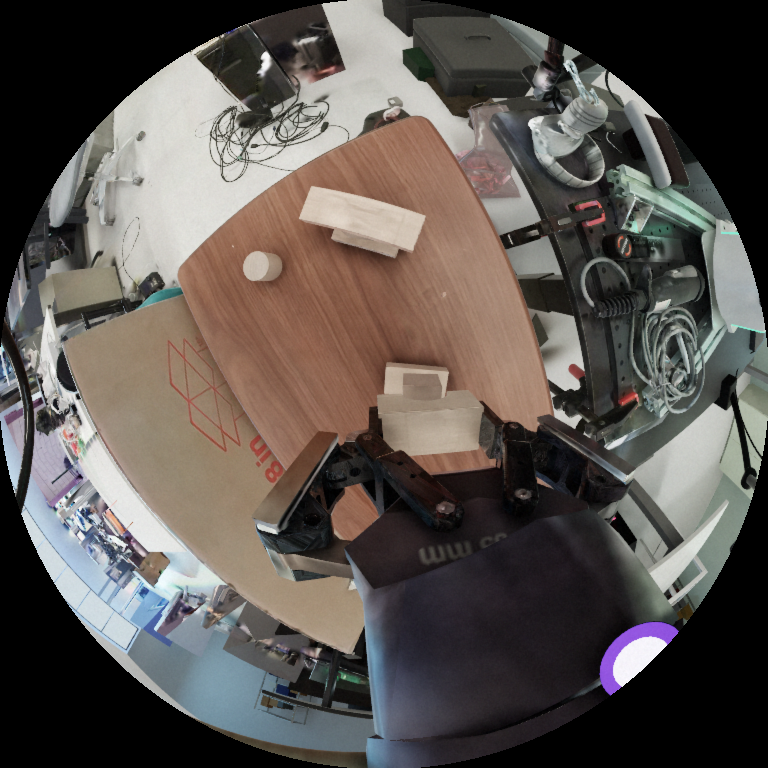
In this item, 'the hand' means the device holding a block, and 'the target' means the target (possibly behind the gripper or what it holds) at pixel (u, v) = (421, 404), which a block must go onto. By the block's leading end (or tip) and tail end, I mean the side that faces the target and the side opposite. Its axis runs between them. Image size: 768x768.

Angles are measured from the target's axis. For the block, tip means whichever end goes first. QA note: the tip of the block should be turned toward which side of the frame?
Right
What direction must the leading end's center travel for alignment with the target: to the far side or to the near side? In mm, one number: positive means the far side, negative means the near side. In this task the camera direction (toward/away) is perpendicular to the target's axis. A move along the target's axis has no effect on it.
4
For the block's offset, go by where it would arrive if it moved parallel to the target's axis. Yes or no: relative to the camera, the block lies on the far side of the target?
No
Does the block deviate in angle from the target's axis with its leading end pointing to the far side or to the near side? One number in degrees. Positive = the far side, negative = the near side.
1.1
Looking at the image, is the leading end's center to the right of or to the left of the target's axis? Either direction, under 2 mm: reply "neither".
neither
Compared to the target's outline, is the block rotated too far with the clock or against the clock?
against
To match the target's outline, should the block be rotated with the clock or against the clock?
with
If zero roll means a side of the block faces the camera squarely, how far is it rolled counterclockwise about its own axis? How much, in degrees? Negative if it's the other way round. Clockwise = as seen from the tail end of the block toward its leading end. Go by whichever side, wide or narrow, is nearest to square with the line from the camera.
-22.4
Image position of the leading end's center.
(423, 412)
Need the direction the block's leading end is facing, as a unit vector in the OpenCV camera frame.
[-0.04, -0.31, 0.95]
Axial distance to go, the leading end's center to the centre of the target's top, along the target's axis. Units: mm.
20 mm
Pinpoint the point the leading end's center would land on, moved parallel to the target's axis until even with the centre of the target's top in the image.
(422, 400)
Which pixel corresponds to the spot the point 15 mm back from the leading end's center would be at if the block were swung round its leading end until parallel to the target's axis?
(425, 423)
